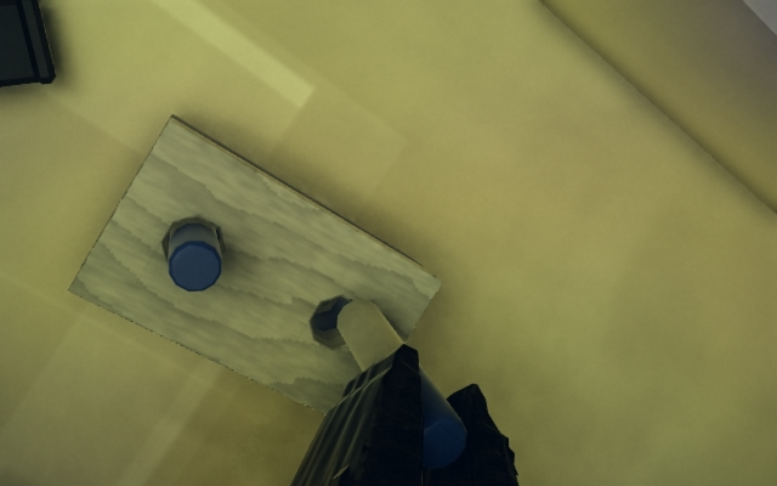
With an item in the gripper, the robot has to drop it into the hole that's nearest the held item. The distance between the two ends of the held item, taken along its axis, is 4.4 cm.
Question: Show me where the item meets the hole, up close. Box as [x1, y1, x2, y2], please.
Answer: [290, 270, 440, 420]
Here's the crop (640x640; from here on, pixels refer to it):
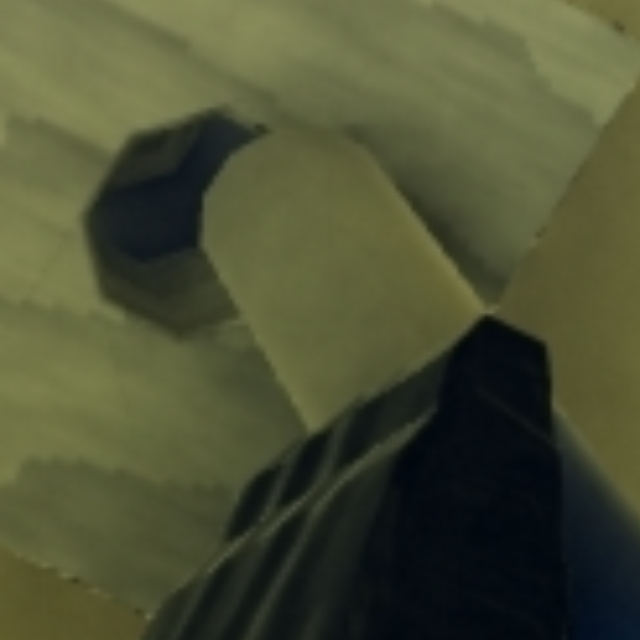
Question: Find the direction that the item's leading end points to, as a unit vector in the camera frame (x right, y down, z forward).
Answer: [-0.31, -0.31, 0.90]
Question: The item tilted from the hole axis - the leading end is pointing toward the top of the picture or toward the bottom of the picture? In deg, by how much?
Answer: up, 7°
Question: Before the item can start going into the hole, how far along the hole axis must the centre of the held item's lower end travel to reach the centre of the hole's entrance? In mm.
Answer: 2.9 mm
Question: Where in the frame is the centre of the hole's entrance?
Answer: (203, 227)
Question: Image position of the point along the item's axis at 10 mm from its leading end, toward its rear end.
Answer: (354, 305)
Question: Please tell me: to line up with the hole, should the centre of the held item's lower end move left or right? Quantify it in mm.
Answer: left, 3.6 mm
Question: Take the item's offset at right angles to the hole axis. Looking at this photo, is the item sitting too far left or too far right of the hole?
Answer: It's sitting too far right.
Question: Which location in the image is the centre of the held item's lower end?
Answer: (291, 211)
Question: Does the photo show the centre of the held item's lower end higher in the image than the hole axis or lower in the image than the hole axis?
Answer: higher
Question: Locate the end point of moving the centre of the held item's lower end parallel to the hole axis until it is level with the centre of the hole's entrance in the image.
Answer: (277, 193)
